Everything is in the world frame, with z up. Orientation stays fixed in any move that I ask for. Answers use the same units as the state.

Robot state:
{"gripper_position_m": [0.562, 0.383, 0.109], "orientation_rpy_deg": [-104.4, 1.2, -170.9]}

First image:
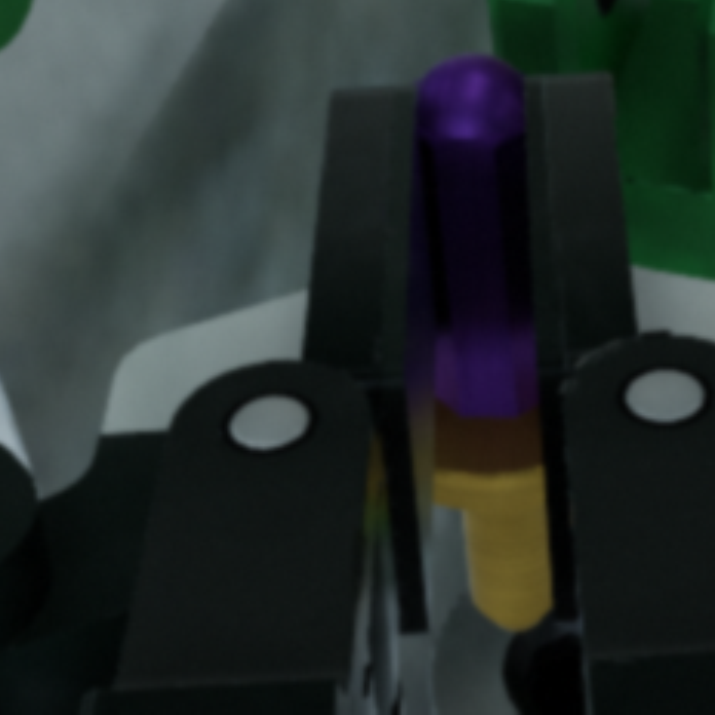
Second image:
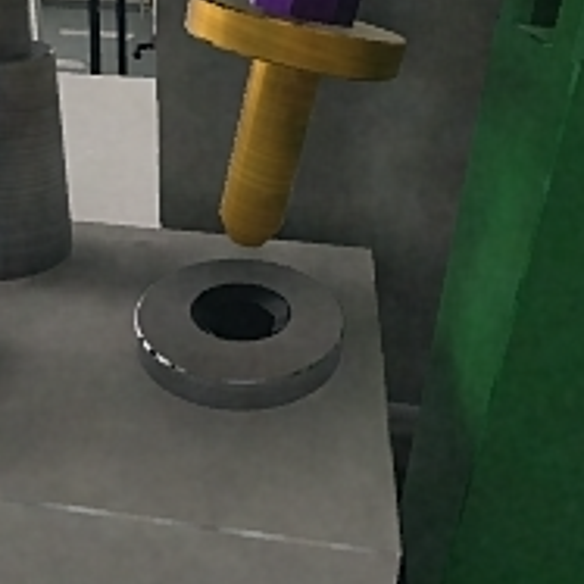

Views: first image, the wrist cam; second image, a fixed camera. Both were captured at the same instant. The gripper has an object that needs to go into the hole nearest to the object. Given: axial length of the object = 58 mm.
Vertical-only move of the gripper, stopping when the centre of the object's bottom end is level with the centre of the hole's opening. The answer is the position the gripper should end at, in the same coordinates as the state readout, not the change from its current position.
[0.562, 0.383, 0.101]
